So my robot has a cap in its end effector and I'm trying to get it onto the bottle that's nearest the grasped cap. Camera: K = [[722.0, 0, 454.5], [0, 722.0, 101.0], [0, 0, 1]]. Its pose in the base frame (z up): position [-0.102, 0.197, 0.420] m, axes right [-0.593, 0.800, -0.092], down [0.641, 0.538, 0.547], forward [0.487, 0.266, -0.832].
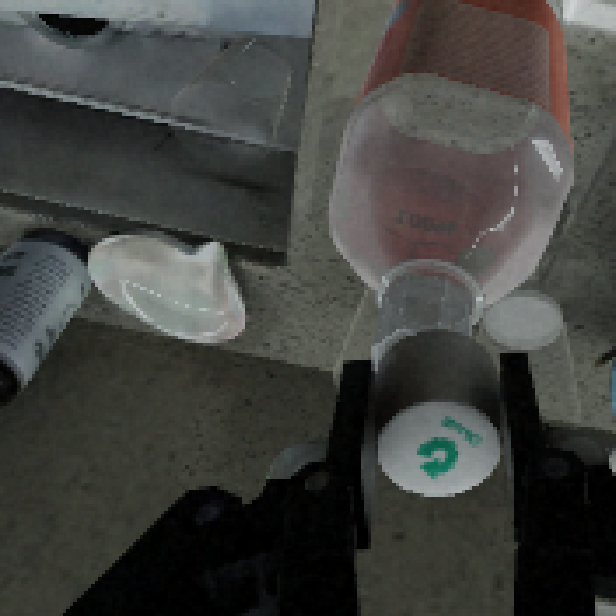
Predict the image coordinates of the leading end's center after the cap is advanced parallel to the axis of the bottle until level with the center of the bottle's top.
x=438, y=363

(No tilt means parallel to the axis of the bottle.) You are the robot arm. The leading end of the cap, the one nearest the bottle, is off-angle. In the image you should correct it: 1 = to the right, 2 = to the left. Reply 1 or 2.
1

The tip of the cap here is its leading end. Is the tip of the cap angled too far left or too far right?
Too far left

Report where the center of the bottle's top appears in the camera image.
x=419, y=363

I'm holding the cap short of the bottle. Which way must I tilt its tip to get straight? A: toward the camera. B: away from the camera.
A

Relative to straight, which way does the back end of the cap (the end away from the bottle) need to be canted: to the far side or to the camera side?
Far side

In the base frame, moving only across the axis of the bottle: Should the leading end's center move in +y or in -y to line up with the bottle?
-y

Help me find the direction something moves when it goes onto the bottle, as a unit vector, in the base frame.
[0.00, 0.00, -1.00]

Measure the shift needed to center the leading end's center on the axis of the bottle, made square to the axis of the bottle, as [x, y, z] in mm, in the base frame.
[3.6, -3.8, 0.0]

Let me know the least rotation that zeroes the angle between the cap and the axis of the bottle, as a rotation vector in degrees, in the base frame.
[-2, 15, 0]

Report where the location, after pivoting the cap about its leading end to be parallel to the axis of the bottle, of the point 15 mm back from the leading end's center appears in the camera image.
x=429, y=433

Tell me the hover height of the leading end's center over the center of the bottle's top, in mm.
6

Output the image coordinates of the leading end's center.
x=436, y=380

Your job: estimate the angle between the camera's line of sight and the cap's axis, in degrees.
41

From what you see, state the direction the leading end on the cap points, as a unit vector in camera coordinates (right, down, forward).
[-0.03, -0.34, 0.94]

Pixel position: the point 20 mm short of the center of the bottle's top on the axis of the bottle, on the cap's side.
x=409, y=431

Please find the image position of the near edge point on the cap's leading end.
x=442, y=328

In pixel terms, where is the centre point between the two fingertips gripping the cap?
x=437, y=389

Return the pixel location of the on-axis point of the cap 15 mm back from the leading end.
x=437, y=423
